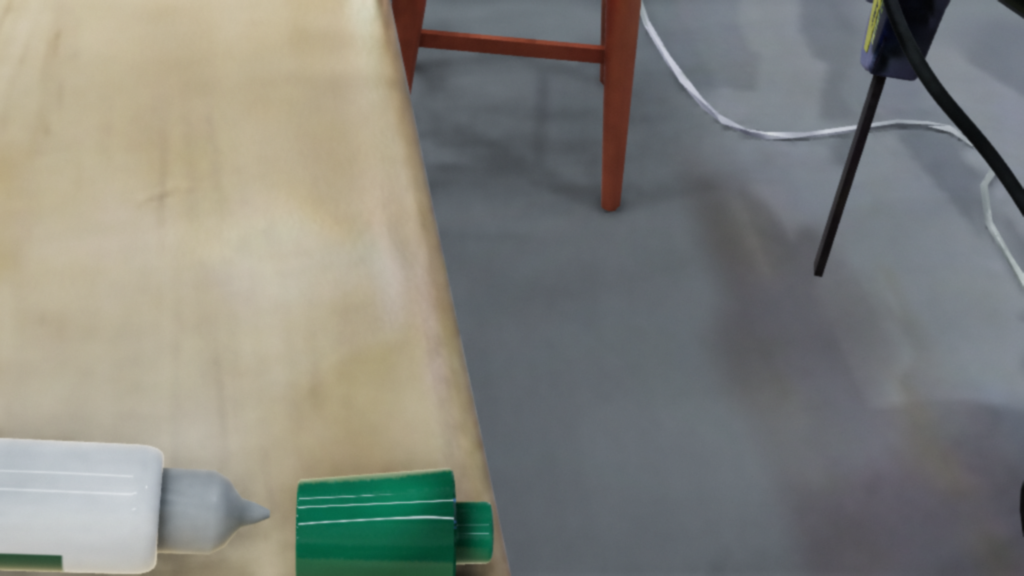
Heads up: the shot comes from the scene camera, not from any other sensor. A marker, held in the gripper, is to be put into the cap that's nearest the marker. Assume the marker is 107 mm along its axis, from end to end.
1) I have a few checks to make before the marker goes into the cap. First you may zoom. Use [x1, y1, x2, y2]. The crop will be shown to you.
[0, 176, 400, 576]
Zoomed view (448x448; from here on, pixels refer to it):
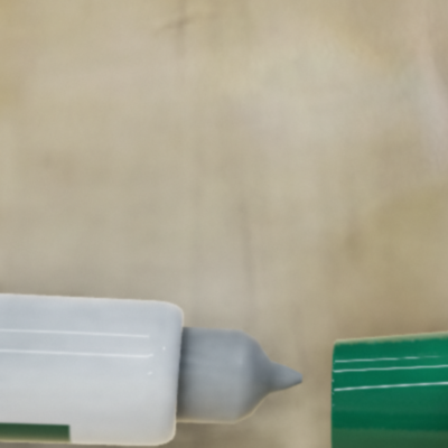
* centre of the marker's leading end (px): (302, 378)
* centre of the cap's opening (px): (333, 400)
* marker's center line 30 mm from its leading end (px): (52, 369)
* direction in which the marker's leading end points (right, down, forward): [0.98, 0.07, 0.21]
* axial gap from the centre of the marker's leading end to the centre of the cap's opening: 4 mm
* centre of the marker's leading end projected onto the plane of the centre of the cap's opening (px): (333, 378)
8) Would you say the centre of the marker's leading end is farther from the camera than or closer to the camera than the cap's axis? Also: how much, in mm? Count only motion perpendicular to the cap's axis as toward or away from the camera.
Hard to tell from this view: probably between 14 mm closer and 3 mm farther. A closer look or another angle would help.
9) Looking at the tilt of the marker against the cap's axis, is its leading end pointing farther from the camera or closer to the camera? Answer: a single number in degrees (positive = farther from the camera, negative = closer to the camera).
6.2
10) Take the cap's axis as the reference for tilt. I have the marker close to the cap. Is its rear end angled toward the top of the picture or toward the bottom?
Top
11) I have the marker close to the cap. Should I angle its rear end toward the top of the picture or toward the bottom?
Bottom
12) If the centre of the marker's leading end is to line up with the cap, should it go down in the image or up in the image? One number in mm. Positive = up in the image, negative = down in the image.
-3
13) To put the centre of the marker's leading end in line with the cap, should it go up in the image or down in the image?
down
